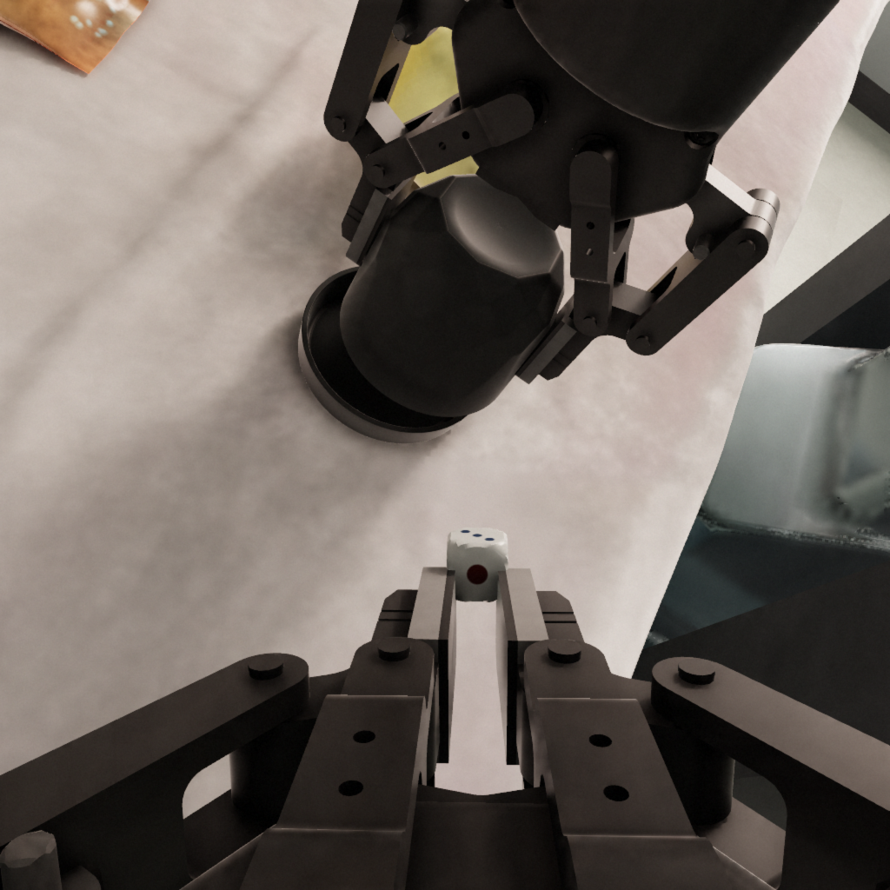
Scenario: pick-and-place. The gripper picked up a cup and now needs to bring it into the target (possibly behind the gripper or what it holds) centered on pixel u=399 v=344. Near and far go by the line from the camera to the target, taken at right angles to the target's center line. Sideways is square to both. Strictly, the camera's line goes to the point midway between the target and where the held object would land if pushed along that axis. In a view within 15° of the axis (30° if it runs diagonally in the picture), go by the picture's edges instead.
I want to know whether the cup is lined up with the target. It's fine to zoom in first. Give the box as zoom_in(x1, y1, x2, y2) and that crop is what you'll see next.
zoom_in(200, 210, 570, 580)
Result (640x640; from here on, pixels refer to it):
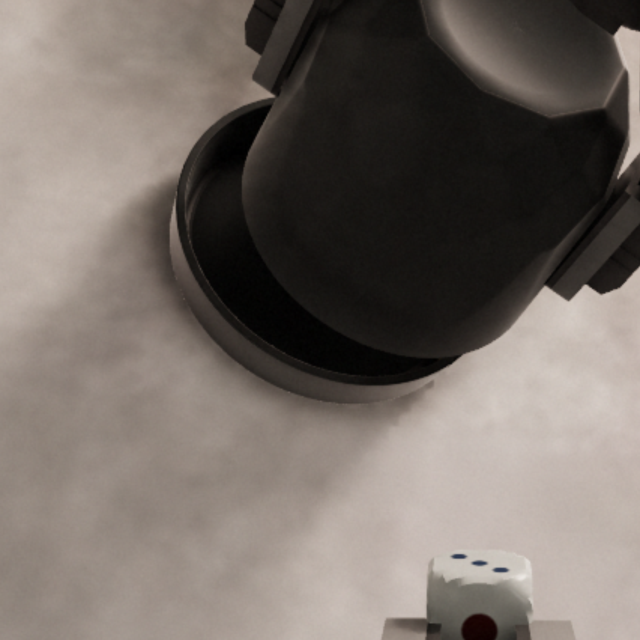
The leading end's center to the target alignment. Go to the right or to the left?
Left
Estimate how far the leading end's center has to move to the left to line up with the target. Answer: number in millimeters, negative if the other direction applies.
9
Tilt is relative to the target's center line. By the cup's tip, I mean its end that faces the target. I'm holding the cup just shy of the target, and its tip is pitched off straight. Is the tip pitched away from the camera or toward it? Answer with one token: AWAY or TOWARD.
TOWARD
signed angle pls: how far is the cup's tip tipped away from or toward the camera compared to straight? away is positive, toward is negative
-3°
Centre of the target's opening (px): (344, 232)
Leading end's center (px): (394, 221)
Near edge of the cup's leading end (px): (328, 327)
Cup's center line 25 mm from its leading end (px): (436, 156)
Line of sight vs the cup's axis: 43°
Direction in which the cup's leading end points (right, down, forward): [-0.39, 0.47, 0.79]
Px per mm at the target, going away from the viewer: 3.2
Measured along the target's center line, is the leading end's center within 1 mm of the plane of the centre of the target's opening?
No
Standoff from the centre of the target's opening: 10 mm
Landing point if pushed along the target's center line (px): (379, 243)
